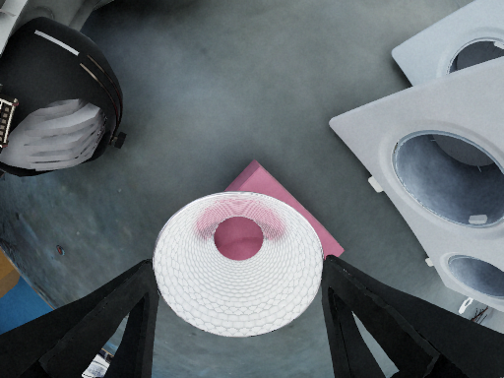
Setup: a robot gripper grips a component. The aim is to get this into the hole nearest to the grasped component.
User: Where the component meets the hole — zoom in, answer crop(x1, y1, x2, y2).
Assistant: crop(70, 70, 370, 370)
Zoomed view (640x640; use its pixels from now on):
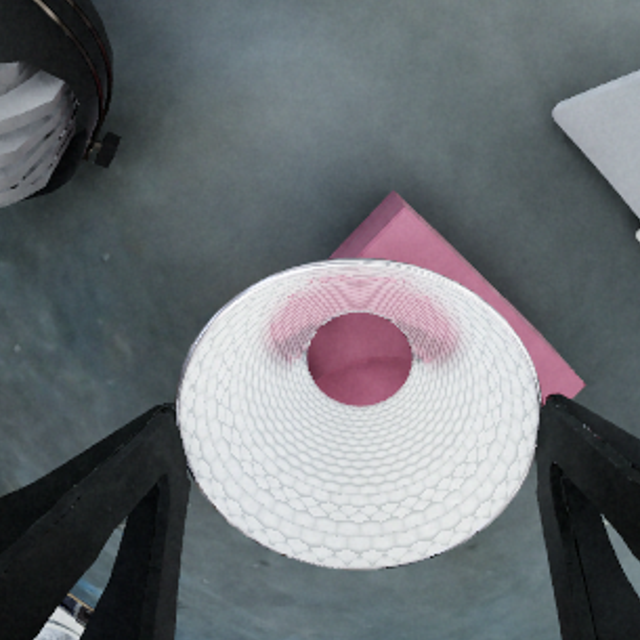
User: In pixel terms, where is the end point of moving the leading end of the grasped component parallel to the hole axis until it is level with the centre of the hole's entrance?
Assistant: (359, 351)
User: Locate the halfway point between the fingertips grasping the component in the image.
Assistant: (358, 432)
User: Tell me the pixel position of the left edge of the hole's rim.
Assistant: (293, 438)
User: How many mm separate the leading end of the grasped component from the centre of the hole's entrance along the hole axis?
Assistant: 6 mm
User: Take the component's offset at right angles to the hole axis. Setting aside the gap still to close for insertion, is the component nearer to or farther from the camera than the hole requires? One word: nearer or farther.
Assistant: nearer
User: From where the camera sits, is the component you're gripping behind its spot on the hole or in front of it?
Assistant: In front
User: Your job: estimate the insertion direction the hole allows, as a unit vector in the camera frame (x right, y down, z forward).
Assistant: [-0.06, -0.23, 0.97]
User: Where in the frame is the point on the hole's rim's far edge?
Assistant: (385, 500)
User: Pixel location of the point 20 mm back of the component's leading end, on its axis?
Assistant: (359, 395)
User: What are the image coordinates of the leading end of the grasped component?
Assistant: (359, 360)
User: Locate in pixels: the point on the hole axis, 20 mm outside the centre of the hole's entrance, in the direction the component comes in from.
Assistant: (385, 476)
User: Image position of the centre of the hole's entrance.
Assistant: (381, 435)
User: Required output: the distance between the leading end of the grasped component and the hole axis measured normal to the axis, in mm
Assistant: 29
